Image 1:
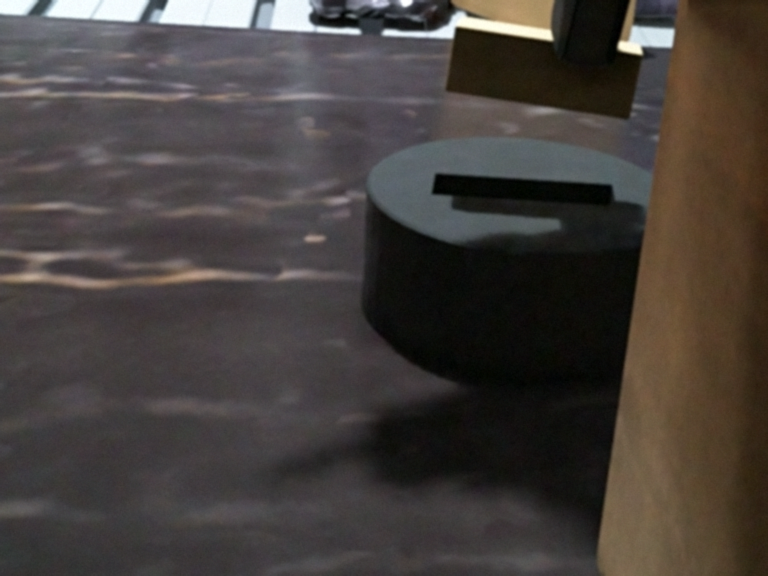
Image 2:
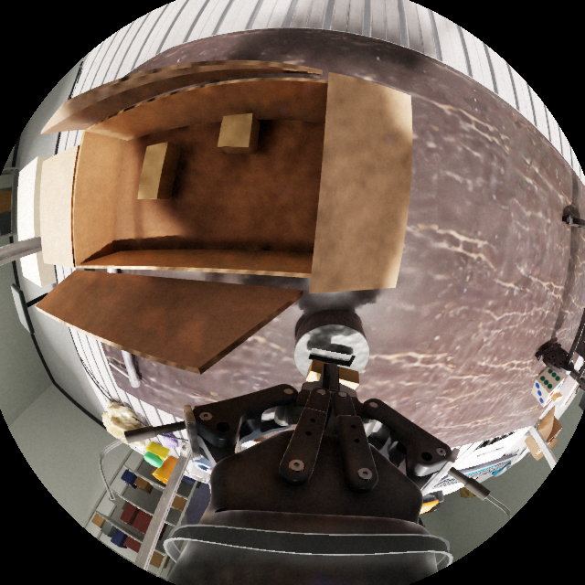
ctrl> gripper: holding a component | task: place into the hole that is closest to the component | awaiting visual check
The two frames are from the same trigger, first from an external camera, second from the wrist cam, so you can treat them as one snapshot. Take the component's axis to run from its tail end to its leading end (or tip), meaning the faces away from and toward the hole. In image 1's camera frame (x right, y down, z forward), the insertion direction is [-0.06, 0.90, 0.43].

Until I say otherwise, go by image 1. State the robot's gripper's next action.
Tilt the component's tail end 4° to the left and 6° nearer to the camera, pivoting on its leading end. Roll it 3° anticlockwise, as seen from its tail end. Shift the component 1.1 mm to the left and 3.6 mm further from the camera. Then slide it straight in.
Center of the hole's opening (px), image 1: (523,189)
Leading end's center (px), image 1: (537,100)
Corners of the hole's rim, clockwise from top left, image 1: (431,172), (612,184), (619,206), (431,194)
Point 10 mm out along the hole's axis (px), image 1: (527,149)
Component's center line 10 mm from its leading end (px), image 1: (545,56)
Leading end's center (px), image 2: (333,370)
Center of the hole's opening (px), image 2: (332,357)
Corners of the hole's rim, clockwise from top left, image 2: (311,347), (355,355), (350,367), (308,358)
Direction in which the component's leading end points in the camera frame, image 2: [0.21, -0.41, 0.89]
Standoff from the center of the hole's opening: 23.1 mm
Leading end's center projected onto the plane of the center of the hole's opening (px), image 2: (332,354)
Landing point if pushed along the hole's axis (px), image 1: (527,195)
